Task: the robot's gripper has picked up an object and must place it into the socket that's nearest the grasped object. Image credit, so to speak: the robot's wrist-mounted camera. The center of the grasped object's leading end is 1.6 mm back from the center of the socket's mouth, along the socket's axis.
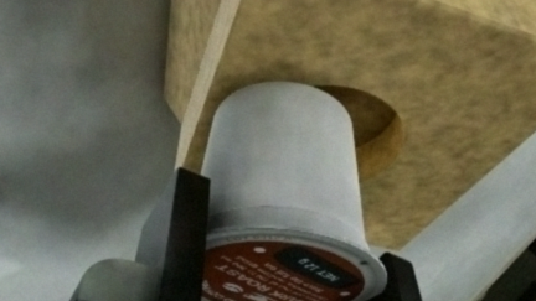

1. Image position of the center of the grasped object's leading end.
(282, 127)
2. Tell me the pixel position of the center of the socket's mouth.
(323, 143)
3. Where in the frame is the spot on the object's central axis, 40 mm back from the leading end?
(274, 263)
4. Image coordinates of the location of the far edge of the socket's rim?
(321, 189)
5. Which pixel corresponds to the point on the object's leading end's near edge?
(280, 78)
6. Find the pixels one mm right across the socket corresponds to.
3.6
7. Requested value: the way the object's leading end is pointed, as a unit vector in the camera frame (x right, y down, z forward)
[0.05, -0.85, 0.52]
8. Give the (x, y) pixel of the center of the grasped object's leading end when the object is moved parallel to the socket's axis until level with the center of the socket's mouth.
(282, 123)
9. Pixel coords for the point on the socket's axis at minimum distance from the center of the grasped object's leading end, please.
(323, 147)
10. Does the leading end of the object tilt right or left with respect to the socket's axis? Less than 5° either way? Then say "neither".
neither
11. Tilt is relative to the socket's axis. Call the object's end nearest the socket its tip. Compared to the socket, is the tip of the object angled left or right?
Right.
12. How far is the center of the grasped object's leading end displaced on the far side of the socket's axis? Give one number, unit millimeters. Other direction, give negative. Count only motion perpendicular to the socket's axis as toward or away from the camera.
-8.5
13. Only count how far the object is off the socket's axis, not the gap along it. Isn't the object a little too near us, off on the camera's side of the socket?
Yes
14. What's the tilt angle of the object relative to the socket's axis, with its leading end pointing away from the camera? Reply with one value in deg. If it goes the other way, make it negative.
-2
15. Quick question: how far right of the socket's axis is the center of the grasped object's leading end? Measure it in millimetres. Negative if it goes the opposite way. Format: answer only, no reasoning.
-11.2
